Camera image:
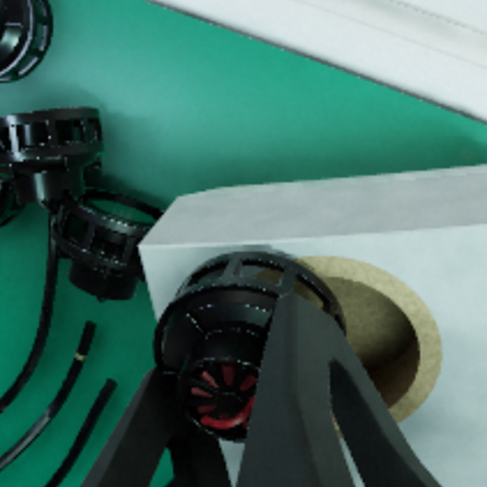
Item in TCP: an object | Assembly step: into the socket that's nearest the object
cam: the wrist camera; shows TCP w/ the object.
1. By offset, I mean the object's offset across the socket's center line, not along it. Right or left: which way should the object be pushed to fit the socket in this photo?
It should be pushed to the right.
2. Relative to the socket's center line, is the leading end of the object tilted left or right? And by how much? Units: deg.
1° left
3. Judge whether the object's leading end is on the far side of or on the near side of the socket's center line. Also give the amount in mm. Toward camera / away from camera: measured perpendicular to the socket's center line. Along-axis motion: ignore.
4 mm to the near side
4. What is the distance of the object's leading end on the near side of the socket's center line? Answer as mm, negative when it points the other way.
4
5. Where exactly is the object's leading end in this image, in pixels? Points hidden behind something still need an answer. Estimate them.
(258, 327)
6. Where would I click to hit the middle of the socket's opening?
(328, 354)
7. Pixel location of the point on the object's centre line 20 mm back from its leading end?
(237, 383)
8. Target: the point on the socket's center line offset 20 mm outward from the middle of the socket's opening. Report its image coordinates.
(314, 410)
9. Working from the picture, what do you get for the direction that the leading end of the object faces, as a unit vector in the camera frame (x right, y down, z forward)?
[0.24, -0.30, 0.92]
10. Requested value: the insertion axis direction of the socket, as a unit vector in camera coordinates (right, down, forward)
[0.25, -0.28, 0.93]
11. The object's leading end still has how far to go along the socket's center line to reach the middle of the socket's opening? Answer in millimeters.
3 mm
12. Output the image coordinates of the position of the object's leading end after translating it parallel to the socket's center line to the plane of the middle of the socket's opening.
(261, 320)
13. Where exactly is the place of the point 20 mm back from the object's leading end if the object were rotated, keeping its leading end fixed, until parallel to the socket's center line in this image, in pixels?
(235, 381)
